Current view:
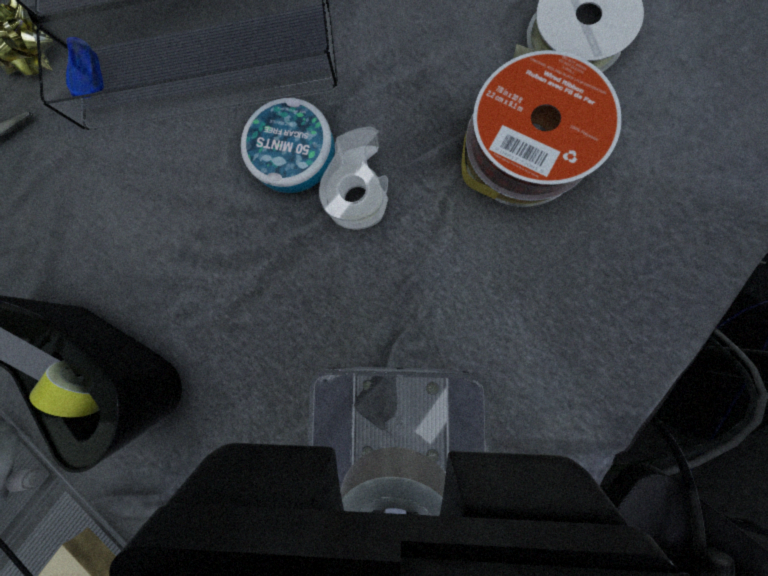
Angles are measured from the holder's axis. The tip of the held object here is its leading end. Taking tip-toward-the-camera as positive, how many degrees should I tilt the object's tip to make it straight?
-14 degrees

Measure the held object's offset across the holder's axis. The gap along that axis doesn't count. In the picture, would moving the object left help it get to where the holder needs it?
Yes

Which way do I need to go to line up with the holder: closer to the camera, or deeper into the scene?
Closer to the camera.
